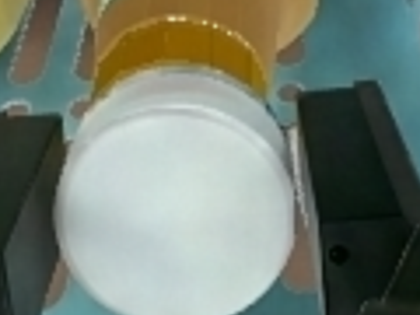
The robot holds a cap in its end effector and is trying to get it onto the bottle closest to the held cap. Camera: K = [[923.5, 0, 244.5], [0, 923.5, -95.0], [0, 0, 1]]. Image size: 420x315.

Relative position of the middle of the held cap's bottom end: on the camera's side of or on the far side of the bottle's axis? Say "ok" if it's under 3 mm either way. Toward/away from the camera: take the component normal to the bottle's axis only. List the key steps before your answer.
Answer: Leading end at (181, 171), bottle at (175, 135)
Gap along the axis ≈ 7.4 mm
Pushed straight on, it lands at (183, 143)
Its miss has a component of 7.4 px away from the camera
Scale that way ≈ 4.43 px/mm
Offset = 7.4 / 4.43 = 1.7 mm
So: ok

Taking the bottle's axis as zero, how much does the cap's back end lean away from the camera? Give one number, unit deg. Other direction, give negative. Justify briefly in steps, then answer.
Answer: If it were straight, the cap would be seen about 41° from end-on
It's seen about 26° from end-on
Its back end leans 41 - 26 = 15° towards the camera, so its leading end points away from the camera
So: -15
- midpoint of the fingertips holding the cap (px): (184, 142)
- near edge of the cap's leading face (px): (192, 64)
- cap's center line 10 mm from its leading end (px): (178, 199)
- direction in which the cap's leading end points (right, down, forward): [-0.02, -0.17, 0.98]
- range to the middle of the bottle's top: 17.2 cm
